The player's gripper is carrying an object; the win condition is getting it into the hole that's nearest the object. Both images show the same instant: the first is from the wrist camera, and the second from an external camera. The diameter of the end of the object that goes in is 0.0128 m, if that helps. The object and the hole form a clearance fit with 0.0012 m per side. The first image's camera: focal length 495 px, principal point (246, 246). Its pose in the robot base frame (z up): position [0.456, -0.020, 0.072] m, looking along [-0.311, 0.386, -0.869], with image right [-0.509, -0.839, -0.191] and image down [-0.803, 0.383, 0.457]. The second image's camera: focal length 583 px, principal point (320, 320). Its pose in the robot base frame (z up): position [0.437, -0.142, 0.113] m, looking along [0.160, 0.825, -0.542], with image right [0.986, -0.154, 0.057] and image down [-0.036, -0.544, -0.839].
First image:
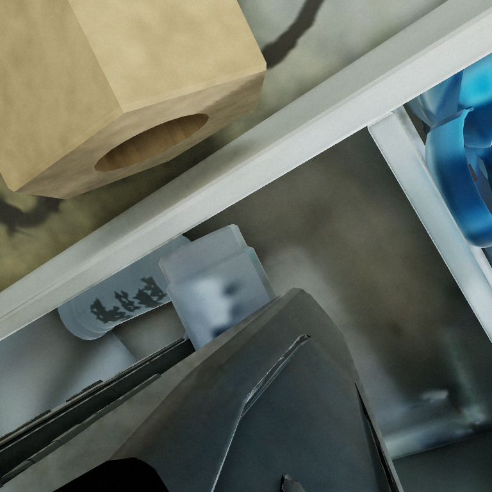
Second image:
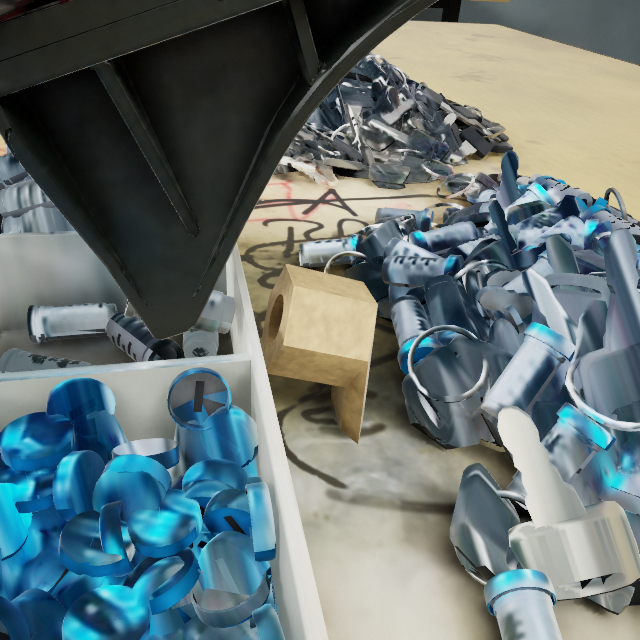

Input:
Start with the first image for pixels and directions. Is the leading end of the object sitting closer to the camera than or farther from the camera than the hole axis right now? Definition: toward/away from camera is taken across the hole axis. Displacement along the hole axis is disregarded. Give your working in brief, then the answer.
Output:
The first image: leading end at (196, 241), hole at (152, 143)
The second image: leading end at (230, 315), hole at (275, 317)
Let g be the gap along the axis, d the offset away from the first image's camera, and s the offset to the right in the first image
s ≈ -0.5 mm
In the first image it looks 13.8 mm out along the axis: 0.98 g + 0.2 d = 13.8
In the second image it looks 2.2 mm across the axis (down is positive): 0.53 d + 0.85 s = 2.2
Solving: g = 13.1 mm, d = 5.0 mm
Answer: Farther
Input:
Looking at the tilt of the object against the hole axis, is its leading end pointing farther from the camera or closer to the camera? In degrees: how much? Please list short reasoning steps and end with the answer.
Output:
If it were straight, the object would be seen about 91° from end-on
It's seen about 87° from end-on
Its rear end leans 91 - 87 = 4° closer to the camera, so its leading end points farther from the camera
Answer: 4° farther
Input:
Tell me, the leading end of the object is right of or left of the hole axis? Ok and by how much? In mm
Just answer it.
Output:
0.5 mm left
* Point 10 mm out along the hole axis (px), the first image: (189, 217)
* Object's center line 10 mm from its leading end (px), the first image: (229, 309)
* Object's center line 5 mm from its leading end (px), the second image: (214, 311)
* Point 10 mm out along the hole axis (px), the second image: (244, 311)
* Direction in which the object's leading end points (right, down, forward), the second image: [0.91, 0.23, 0.35]
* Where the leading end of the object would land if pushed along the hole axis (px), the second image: (271, 324)
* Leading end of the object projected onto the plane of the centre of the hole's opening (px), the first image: (152, 152)
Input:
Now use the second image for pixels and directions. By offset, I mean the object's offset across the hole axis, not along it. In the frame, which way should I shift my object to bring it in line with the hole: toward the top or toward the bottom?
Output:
top
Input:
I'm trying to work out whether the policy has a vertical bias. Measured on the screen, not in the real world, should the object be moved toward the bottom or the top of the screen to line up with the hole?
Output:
Top
